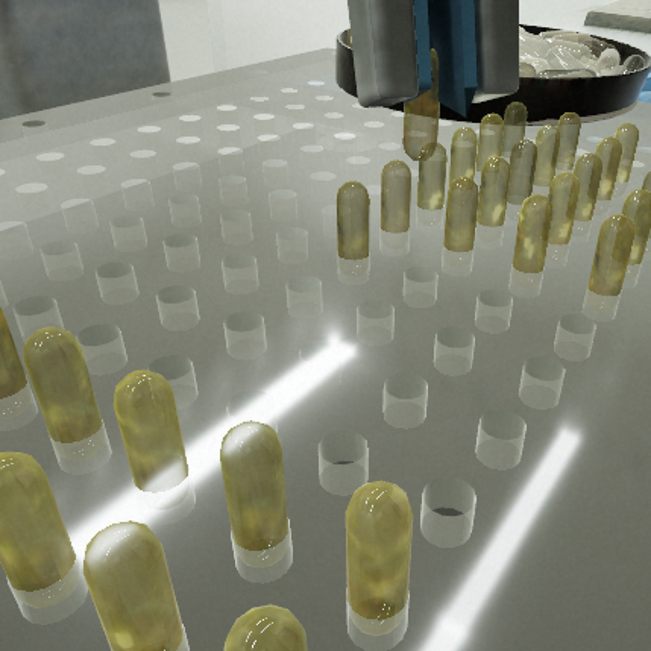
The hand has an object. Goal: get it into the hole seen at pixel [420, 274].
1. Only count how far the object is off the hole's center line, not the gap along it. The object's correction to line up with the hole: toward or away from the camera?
Toward
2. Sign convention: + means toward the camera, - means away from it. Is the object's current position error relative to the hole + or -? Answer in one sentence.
The error is -.
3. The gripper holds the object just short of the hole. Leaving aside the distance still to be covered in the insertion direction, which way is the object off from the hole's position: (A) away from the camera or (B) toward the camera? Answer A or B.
A
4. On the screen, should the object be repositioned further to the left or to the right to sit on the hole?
It should be repositioned further to the right.
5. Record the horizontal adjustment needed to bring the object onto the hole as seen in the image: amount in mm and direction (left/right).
1.5 mm right
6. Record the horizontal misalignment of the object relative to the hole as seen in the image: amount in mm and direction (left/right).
1.5 mm left
